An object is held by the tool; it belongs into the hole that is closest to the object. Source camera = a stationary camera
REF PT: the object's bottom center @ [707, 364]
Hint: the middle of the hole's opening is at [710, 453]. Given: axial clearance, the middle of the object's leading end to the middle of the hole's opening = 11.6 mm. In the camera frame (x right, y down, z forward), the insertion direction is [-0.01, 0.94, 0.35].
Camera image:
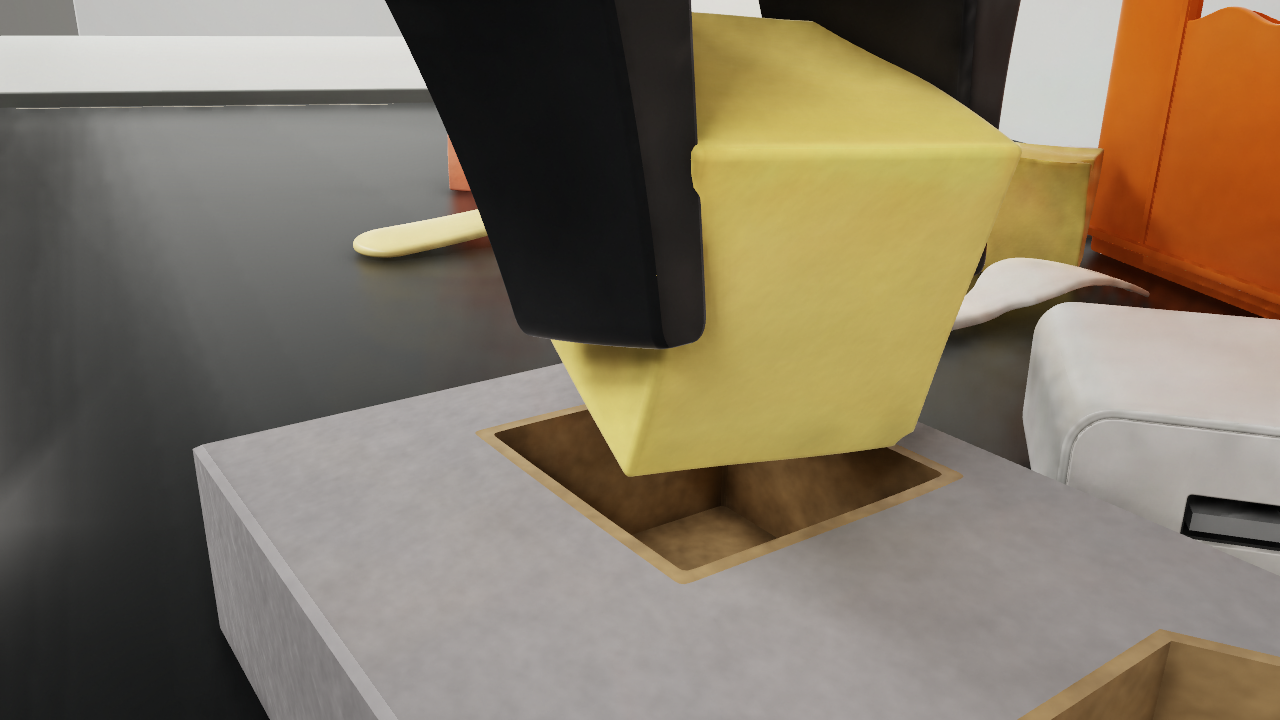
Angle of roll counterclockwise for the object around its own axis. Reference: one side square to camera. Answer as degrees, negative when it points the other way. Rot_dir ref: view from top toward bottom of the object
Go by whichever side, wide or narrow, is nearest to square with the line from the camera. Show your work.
Across its bottom, its midline runs from [567, 376] to [831, 354]
Square to the camera, that would run from [565, 324] to [852, 405]
So it's rolled about 34° counterclockwise
So: 34
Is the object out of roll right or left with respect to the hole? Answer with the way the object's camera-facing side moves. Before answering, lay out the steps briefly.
Across its bottom, its midline runs from [567, 376] to [831, 354]
Matched to the hole, that would run from [581, 396] to [814, 337]
So it's rolled about 12° left
So: Left
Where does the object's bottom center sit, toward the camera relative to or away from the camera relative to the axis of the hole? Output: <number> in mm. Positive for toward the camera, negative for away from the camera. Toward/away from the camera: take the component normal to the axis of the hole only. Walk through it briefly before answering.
Bottom at [707, 364], hole at [710, 453]
Gap along the axis ≈ 11.6 mm
Pushed straight in, it lands at [703, 454]
Its miss has a component of 1.8 px toward the camera
Scale that way ≈ 3.61 px/mm
Offset = 1.8 / 3.61 = 0.5 mm
So: 0.5
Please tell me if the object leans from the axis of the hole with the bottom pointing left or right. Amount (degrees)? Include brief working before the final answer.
Bottom at [707, 364]
30 mm back along its center line: [775, 122]
If it were straight, that would be at [718, 98]
The difference has a component of 56.9 px right
At about 9.81 px/mm, that's 56.9 / 9.81 = 5.8 mm
Its top leans asin(5.8 / 30) = 11° that way, so its bottom points left
So: Left, 11 degrees
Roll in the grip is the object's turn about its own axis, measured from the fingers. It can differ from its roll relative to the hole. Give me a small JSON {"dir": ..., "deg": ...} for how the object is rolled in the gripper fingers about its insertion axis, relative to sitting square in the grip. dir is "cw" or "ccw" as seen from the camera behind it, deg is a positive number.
{"dir": "cw", "deg": 13}
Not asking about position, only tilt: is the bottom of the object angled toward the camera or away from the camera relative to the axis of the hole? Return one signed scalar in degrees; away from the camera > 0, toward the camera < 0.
14
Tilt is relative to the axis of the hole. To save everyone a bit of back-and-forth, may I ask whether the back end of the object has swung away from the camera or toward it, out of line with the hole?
Toward
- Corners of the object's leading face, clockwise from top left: [521, 289], [766, 278], [910, 446], [624, 485]
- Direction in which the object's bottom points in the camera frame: [-0.19, 0.80, 0.56]
